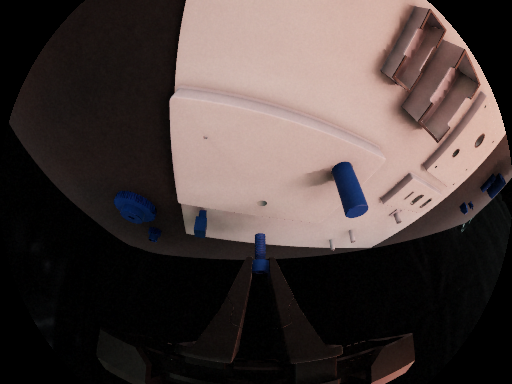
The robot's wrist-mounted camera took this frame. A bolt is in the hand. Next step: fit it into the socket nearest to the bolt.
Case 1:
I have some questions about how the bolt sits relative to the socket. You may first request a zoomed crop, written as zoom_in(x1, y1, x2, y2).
zoom_in(190, 160, 300, 270)
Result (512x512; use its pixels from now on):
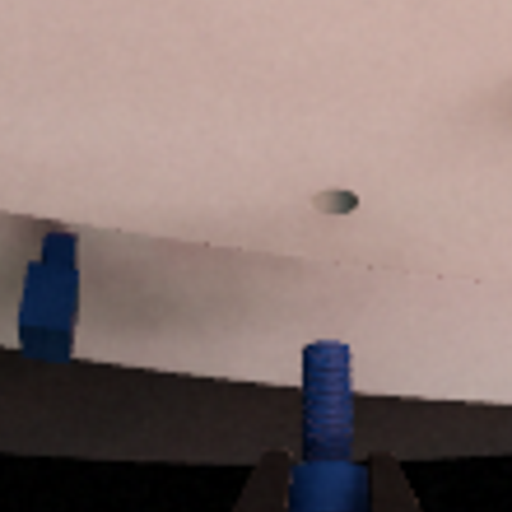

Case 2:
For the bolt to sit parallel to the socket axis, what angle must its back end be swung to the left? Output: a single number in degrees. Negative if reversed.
-0.1

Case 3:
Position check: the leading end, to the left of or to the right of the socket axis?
Left

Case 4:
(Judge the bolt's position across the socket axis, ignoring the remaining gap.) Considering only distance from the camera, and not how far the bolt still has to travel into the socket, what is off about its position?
It is too close to the camera

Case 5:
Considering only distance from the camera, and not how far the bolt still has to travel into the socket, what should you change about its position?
Move it farther from the camera
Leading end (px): (326, 350)
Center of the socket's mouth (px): (334, 202)
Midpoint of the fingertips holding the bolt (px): (333, 457)
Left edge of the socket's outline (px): (310, 203)
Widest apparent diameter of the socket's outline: 48 px
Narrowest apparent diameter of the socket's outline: 26 px
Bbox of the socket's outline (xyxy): [310, 189, 358, 215]
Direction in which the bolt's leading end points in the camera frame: [0.01, -0.80, 0.60]
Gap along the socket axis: 32.1 mm
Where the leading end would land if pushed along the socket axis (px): (325, 186)
